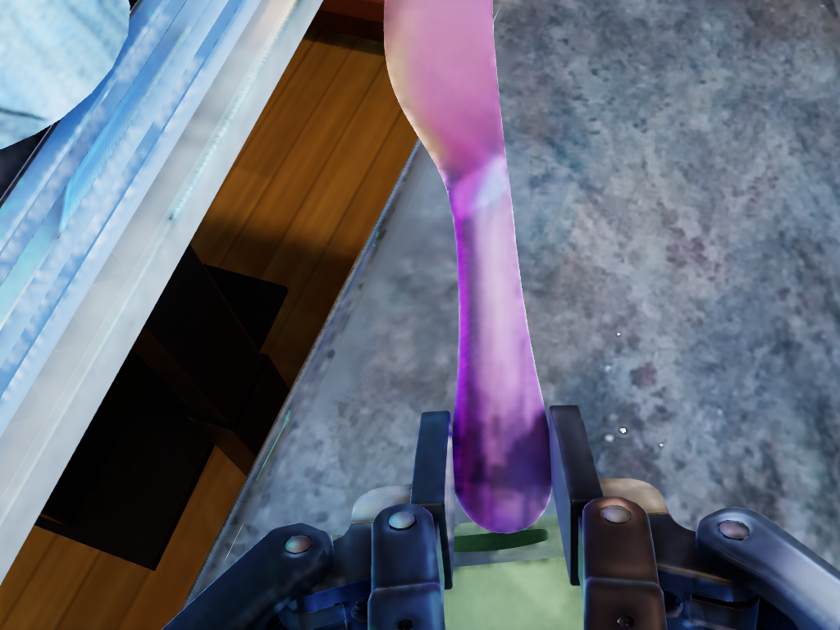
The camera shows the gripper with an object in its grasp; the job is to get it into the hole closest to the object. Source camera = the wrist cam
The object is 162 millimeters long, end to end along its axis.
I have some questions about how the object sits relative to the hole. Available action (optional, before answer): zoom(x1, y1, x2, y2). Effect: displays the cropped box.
zoom(280, 150, 740, 610)
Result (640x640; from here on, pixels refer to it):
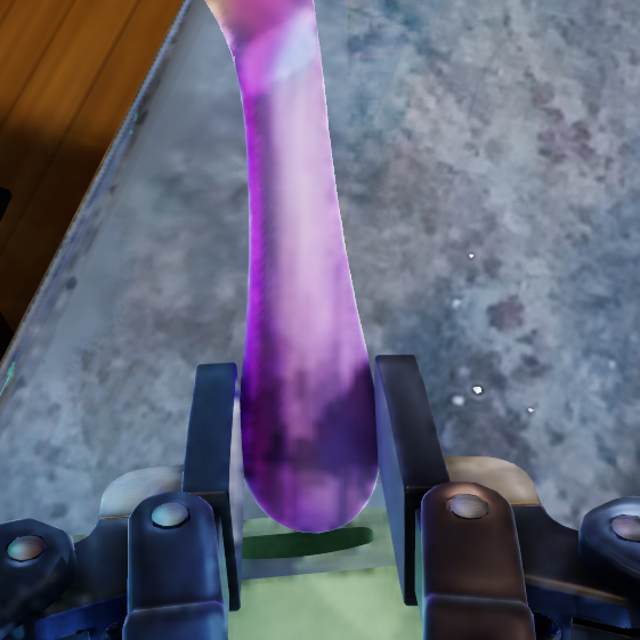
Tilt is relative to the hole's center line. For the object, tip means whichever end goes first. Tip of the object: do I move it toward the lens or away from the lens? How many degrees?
Toward the lens, 13°
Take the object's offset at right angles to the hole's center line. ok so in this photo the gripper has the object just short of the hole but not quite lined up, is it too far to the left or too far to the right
too far to the right
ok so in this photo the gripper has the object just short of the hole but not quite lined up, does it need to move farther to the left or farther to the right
farther to the left
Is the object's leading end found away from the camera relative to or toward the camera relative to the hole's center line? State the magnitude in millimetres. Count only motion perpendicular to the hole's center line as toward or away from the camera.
5 mm toward
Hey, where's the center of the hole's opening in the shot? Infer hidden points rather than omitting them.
(294, 544)
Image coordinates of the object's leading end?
(319, 524)
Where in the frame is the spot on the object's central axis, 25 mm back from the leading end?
(307, 392)
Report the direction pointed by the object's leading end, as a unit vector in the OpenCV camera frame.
[0.11, 0.95, 0.28]
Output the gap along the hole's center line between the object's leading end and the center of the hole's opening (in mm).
5
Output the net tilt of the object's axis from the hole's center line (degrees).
13
